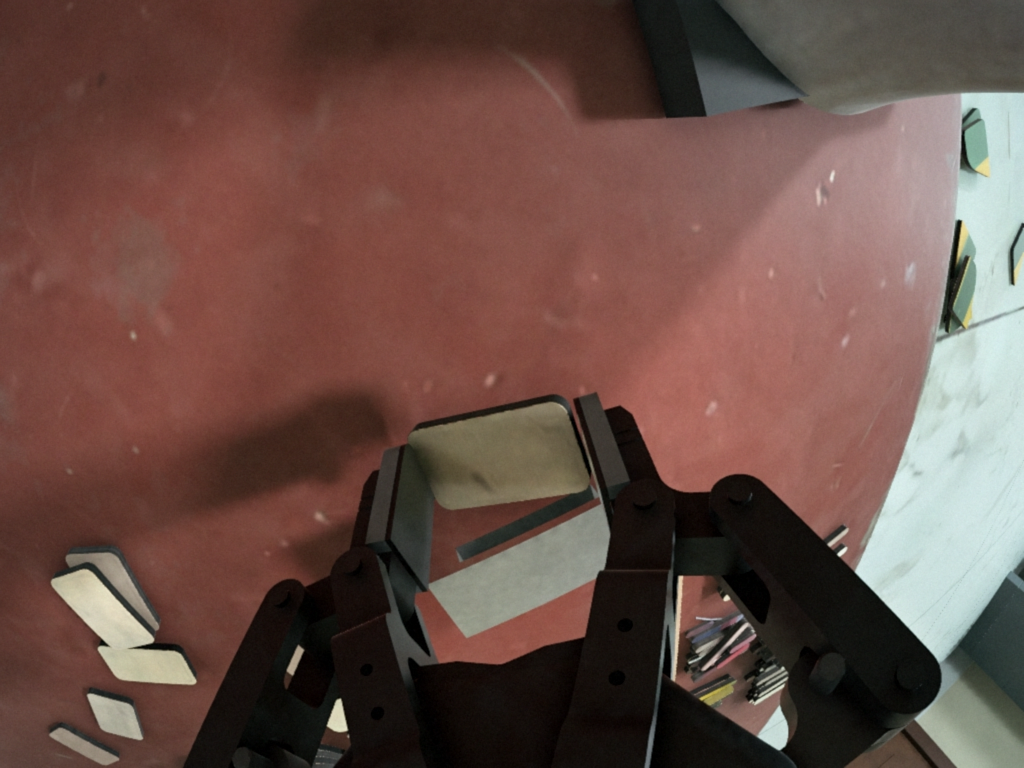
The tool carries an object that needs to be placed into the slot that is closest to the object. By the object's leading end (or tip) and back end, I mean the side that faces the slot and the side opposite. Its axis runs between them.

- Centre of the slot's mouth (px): x=527, y=523
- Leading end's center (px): x=515, y=497
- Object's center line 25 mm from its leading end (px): x=484, y=424
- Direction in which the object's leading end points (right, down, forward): [0.34, 0.88, 0.35]
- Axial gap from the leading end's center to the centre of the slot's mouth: 19.0 mm
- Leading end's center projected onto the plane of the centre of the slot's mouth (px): x=533, y=538
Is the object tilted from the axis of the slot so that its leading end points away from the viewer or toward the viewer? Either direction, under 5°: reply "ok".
Toward
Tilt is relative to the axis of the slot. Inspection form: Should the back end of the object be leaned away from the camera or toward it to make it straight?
The back end should be leaned 9° toward the camera.
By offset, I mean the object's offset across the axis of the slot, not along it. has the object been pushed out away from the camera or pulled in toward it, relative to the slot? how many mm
pulled in toward the camera, 7.2 mm
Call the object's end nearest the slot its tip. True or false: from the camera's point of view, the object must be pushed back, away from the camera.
True
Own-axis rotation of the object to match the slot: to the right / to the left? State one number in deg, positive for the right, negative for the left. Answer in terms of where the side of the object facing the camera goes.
29
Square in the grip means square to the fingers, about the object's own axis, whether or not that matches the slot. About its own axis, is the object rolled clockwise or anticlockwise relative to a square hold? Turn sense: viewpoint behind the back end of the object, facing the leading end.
Clockwise
